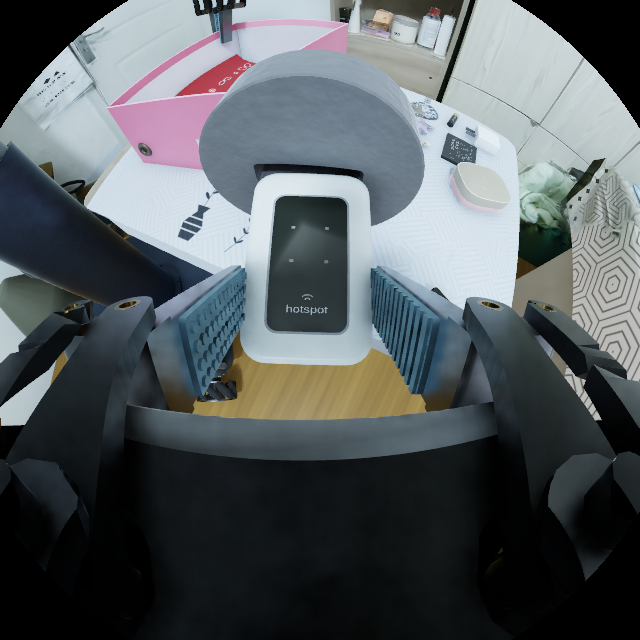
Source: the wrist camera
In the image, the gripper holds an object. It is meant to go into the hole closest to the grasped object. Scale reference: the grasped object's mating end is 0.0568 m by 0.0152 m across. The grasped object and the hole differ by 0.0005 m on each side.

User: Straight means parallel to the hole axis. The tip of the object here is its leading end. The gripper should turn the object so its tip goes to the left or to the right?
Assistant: So the tip goes to the right.
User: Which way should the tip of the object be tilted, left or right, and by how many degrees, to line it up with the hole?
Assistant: Right, 6 degrees
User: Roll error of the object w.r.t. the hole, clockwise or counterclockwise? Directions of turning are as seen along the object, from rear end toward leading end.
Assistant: clockwise
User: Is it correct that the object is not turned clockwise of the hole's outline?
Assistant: No
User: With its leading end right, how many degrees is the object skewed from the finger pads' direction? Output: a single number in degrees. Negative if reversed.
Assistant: 2
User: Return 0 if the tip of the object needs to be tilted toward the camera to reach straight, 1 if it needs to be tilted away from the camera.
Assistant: 1
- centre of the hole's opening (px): (307, 175)
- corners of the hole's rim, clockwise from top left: (252, 163), (364, 171), (360, 191), (258, 183)
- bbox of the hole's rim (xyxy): [252, 163, 364, 191]
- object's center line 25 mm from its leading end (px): (310, 220)
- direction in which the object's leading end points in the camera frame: [0.03, -0.99, 0.10]
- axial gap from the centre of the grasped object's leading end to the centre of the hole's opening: 0.003 m
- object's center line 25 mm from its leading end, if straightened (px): (305, 217)
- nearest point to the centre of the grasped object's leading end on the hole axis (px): (307, 179)
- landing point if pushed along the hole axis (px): (313, 176)
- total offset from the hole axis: 0.003 m
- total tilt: 8 deg
